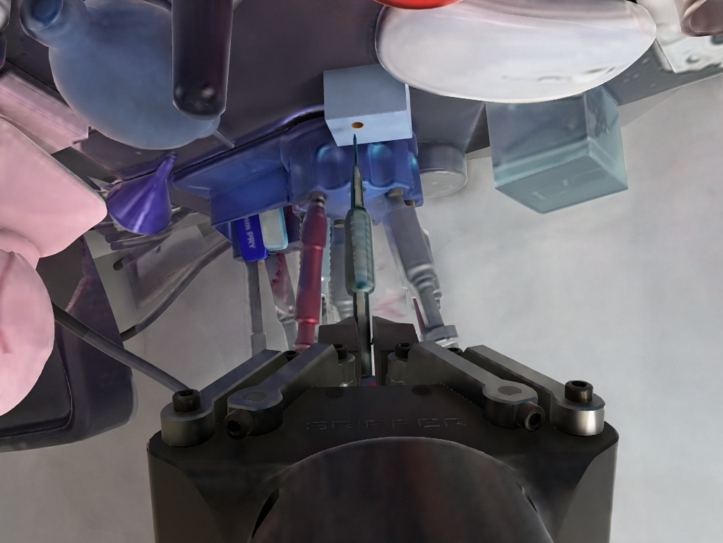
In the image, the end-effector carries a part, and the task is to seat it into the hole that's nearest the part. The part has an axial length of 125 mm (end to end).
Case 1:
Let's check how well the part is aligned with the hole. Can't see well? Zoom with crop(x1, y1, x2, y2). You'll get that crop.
crop(310, 100, 410, 200)
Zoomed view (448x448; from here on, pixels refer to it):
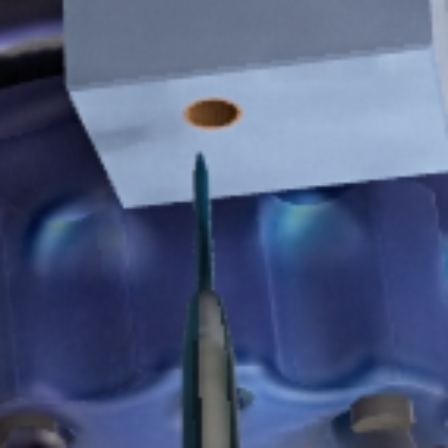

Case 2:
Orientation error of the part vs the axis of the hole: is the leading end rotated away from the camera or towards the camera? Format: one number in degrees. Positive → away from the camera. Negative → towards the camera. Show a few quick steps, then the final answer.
If it were straight, the part would be seen about 63° from end-on
It's seen about 49° from end-on
Its tail end leans 63 - 49 = 14° towards the camera, so its leading end points away from the camera
So: 14

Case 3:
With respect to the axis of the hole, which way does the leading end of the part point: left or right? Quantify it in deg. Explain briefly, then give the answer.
Leading end at [200, 154]
30 mm back along its center line: [211, 398]
If it were straight, that would be at [211, 436]
The difference has a component of 1.4 px right
At about 10.39 px/mm, that's 1.4 / 10.39 = 0.1 mm
Its tail end leans asin(0.1 / 30) = 0° that way
So: 0°

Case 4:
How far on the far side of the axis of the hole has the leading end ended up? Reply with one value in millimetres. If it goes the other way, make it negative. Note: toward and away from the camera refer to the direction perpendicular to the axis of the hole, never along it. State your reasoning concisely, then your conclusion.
Leading end at [200, 154], hole at [212, 113]
Gap along the axis ≈ 4.8 mm
Pushed straight in, it lands at [198, 110]
Its miss has a component of 3.7 px towards the camera
Scale that way ≈ 4.72 px/mm
Offset = 3.7 / 4.72 = 0.8 mm
So: -0.8

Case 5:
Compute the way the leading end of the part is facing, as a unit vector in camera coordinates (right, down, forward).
[-0.04, -0.88, 0.48]
